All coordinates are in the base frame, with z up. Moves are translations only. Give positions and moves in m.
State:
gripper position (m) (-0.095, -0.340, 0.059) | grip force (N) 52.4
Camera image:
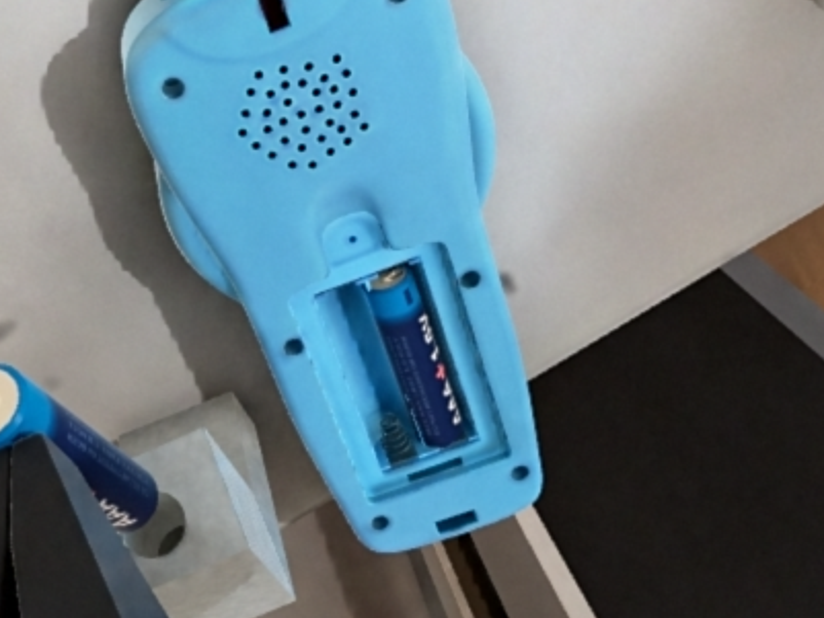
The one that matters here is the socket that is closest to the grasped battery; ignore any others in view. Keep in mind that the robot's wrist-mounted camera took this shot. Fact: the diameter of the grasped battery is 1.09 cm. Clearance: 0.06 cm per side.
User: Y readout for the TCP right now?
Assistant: -0.340
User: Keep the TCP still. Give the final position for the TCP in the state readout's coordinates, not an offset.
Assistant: (-0.095, -0.340, 0.059)
